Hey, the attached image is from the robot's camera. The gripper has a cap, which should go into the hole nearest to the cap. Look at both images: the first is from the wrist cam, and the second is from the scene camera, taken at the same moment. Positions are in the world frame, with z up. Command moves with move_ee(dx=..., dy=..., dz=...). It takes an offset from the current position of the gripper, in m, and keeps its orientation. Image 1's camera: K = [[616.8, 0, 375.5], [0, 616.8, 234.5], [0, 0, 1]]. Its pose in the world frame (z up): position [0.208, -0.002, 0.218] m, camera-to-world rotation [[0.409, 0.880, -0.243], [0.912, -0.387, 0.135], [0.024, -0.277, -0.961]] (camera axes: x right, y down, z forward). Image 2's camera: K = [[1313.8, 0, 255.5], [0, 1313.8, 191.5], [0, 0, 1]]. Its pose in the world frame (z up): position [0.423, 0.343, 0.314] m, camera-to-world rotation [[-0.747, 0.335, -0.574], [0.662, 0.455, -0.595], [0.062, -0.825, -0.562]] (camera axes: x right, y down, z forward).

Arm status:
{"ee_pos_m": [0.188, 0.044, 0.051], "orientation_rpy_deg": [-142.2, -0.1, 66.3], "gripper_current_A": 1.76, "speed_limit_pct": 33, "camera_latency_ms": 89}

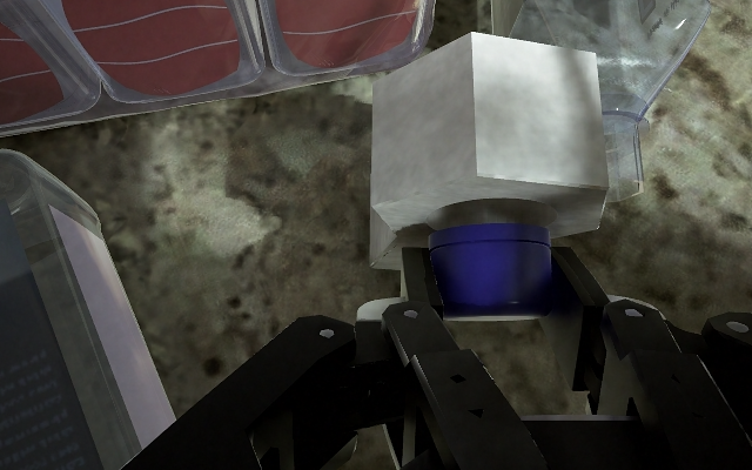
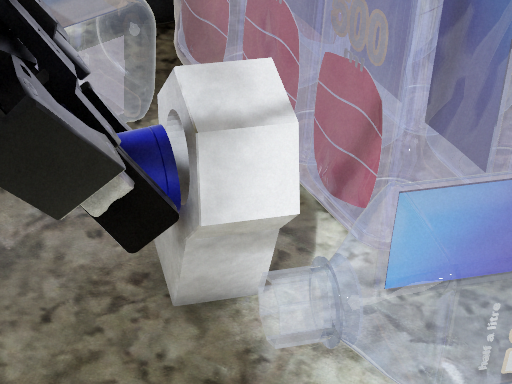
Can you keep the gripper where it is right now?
move_ee(dx=0.000, dy=0.000, dz=0.000)
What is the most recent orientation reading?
[-142.2, -0.1, 66.3]
